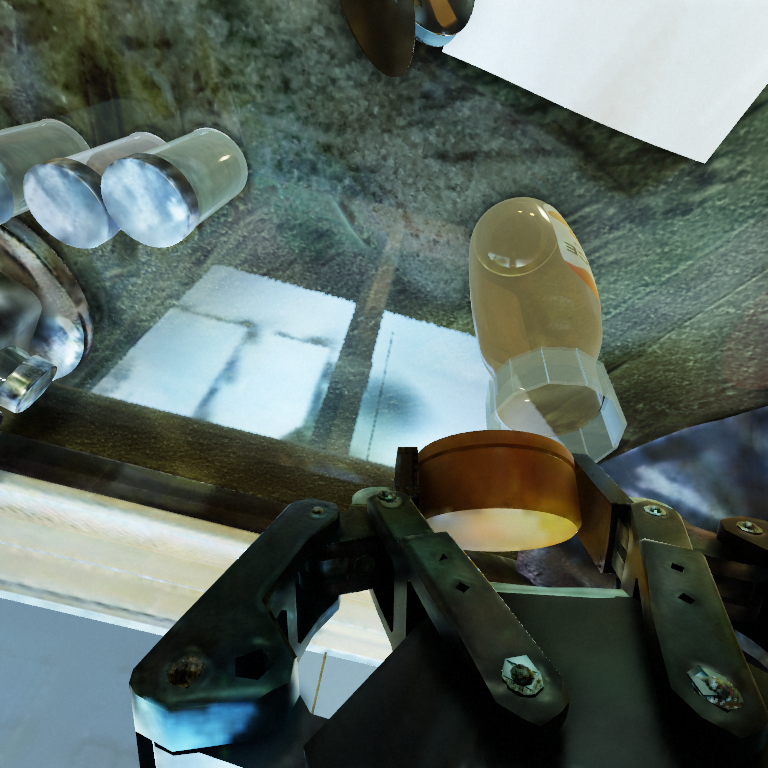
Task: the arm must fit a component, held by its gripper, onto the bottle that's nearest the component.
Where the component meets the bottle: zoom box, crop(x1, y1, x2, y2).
crop(310, 240, 710, 640)
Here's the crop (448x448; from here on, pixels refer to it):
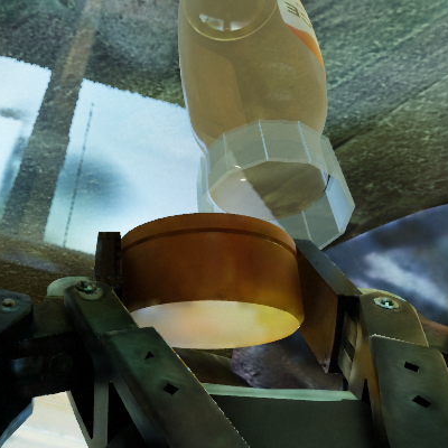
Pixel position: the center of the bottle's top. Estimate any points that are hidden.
(273, 214)
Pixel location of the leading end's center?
(201, 251)
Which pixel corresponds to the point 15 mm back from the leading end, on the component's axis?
(205, 298)
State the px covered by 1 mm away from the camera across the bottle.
2.2
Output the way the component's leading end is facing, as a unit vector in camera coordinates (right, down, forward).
[0.06, -0.83, 0.55]
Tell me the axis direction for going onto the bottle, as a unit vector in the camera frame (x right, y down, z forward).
[0.13, -0.63, 0.77]
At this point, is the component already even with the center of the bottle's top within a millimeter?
No
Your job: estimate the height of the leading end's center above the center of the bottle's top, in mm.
15.3
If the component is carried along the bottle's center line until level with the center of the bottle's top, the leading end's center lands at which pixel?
(199, 216)
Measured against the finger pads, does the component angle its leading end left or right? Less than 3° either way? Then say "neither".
neither
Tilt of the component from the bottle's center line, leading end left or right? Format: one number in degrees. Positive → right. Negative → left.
1
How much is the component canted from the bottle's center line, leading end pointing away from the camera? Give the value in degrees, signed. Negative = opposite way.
-17
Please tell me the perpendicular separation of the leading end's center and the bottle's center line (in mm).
23.4
